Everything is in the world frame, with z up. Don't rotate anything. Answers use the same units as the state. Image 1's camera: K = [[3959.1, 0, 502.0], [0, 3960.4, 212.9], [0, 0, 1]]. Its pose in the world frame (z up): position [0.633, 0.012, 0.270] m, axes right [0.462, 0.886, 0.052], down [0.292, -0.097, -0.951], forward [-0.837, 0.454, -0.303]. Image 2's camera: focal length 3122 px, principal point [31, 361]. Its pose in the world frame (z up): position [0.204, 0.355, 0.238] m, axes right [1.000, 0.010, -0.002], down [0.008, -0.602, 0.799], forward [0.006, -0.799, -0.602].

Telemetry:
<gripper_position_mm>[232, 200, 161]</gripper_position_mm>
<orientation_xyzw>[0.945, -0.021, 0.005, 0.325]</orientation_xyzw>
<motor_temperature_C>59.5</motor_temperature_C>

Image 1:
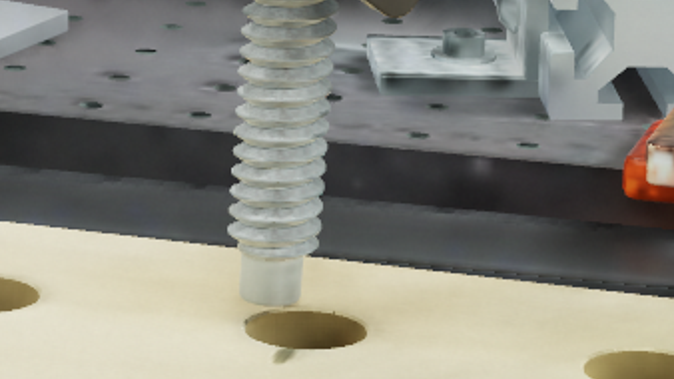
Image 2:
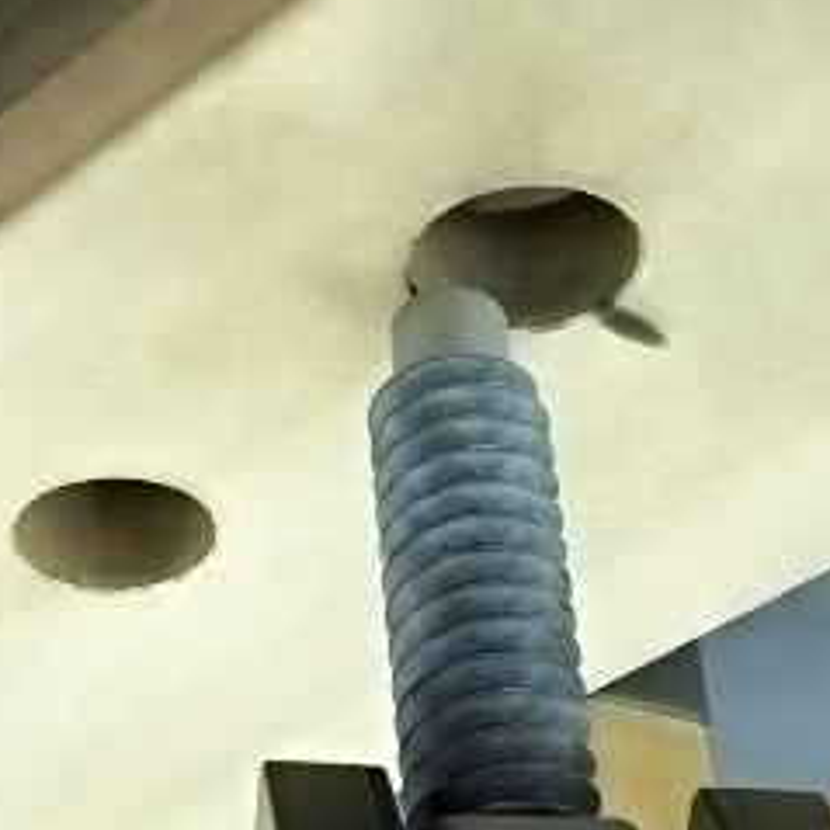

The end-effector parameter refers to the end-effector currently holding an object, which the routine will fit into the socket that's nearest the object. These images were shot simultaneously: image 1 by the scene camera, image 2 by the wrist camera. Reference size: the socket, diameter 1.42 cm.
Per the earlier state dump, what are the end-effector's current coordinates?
[232, 200, 161]
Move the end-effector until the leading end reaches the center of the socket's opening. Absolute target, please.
[237, 203, 159]
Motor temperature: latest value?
59.5 C
